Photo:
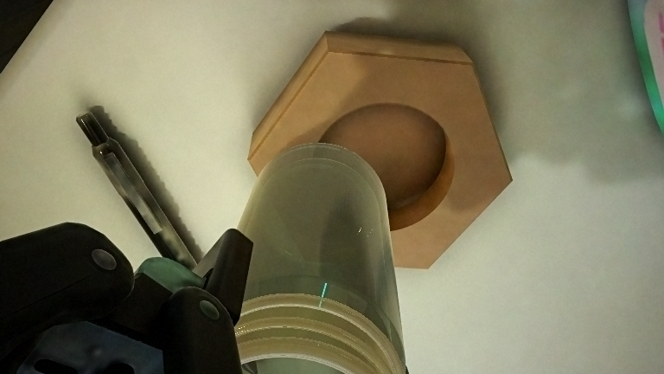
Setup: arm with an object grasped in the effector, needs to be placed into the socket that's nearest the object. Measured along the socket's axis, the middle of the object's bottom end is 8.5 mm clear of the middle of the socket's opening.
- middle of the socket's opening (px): (382, 171)
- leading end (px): (319, 203)
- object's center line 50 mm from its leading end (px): (309, 278)
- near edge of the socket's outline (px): (375, 103)
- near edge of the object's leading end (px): (309, 141)
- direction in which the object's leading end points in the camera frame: [0.03, -0.39, 0.92]
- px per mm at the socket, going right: 2.8
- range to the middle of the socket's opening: 21.5 cm
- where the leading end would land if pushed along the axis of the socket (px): (318, 192)

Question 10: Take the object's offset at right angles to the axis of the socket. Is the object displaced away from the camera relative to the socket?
Yes

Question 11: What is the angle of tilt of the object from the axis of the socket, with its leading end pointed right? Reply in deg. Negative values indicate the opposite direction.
3

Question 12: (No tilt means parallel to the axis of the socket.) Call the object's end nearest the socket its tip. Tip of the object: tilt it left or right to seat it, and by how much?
Left by 3°

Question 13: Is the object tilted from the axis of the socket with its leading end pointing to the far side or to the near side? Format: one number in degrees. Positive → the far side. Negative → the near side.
6
